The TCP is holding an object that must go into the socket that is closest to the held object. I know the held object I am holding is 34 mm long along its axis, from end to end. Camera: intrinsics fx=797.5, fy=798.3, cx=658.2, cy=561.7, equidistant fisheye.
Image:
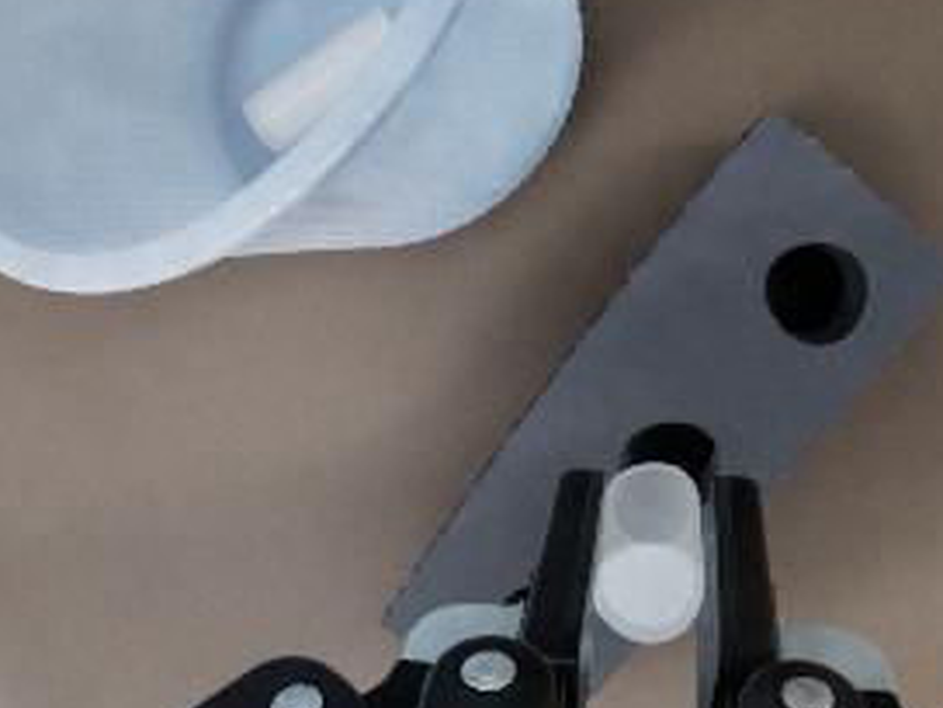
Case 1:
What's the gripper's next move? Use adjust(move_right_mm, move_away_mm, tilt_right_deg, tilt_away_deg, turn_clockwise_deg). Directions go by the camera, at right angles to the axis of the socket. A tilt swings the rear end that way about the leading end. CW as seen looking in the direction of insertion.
adjust(2.6, -4.1, -1, 0, 0)
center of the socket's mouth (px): (670, 469)
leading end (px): (651, 507)
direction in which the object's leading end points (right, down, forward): [0.01, -0.38, 0.93]
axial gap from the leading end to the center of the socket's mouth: 9.7 mm
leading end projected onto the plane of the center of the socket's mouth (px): (653, 490)
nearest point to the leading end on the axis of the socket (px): (669, 485)
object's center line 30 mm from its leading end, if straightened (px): (643, 577)
